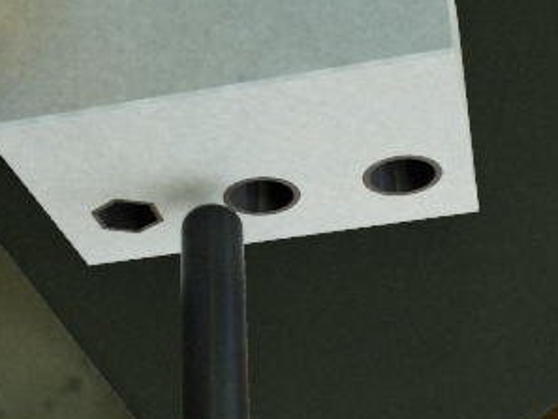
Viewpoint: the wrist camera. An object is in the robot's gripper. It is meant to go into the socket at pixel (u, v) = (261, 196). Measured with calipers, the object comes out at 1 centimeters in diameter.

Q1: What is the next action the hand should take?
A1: Swing the object's rear end 10 degrees further from the camera, pivoting on its leading end. Move the object 8.2 mm to the right and 3.0 mm further from the camera. Then slide it straight in.

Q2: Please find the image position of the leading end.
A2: [212, 215]

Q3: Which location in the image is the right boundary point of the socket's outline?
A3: [294, 195]

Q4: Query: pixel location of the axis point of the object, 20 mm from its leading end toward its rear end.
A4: [213, 318]

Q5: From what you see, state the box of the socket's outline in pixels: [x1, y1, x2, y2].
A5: [229, 180, 293, 212]

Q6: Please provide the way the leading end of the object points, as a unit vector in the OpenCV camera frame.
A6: [-0.02, -0.84, 0.54]

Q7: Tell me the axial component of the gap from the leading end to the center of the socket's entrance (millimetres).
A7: 4.9

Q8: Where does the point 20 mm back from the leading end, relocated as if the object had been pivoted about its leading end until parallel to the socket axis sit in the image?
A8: [214, 329]

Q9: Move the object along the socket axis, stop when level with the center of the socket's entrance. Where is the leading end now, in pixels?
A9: [211, 189]

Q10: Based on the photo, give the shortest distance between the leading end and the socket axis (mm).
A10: 8.7
